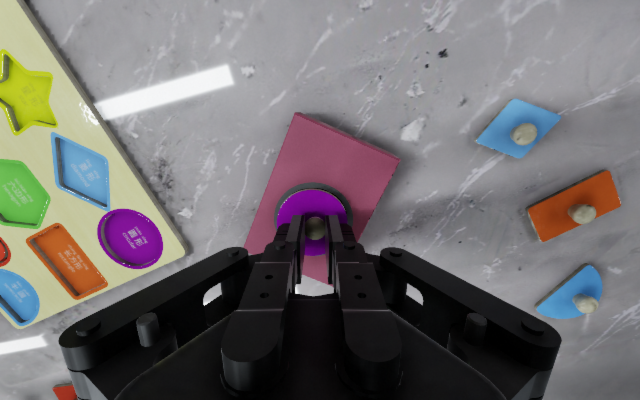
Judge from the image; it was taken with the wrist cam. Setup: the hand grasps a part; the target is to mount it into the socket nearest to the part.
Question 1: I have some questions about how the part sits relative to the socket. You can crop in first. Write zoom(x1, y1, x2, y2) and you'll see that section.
zoom(230, 140, 360, 270)
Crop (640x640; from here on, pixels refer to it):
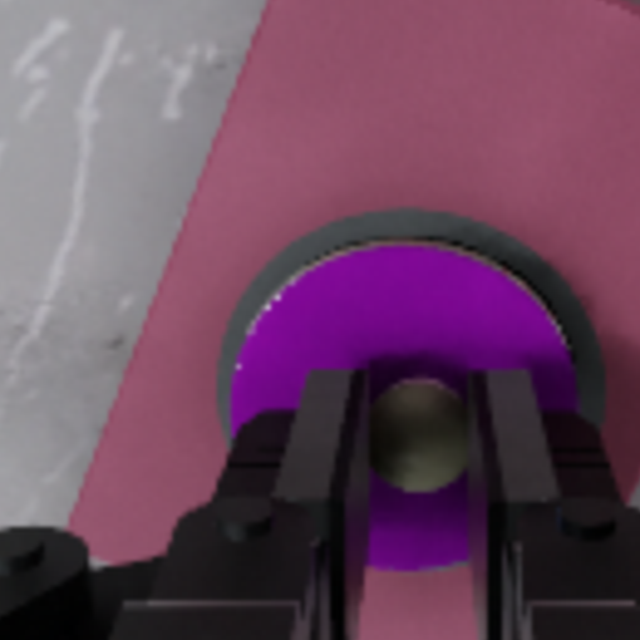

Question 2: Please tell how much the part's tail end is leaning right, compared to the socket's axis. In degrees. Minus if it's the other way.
+3

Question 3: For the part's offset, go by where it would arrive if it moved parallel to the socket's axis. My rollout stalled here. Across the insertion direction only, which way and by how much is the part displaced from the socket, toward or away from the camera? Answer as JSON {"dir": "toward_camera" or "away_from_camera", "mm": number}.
{"dir": "toward_camera", "mm": 1}

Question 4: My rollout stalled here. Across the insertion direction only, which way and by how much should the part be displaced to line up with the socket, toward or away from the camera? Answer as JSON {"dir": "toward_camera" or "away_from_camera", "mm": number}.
{"dir": "away_from_camera", "mm": 1}

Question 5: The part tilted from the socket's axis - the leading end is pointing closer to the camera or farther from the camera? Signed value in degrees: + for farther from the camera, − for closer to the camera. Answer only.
+1

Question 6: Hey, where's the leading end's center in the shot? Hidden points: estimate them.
(405, 403)

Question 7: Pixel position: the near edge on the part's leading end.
(436, 239)

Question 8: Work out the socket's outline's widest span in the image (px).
337 px

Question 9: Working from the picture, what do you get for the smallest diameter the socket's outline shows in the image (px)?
312 px

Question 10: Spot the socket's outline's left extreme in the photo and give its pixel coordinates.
(243, 365)

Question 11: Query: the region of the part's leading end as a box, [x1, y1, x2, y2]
[234, 239, 575, 557]

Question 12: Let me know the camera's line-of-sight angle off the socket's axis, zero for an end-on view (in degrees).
22°

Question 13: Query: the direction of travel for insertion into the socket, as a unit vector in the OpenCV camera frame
[0.05, -0.30, 0.95]

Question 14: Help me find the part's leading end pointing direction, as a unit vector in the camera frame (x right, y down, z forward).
[-0.01, -0.29, 0.96]

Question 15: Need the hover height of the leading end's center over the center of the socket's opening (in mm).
5 mm

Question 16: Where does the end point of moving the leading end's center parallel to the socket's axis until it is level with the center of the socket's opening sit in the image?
(408, 388)

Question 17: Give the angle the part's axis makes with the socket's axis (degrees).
3°
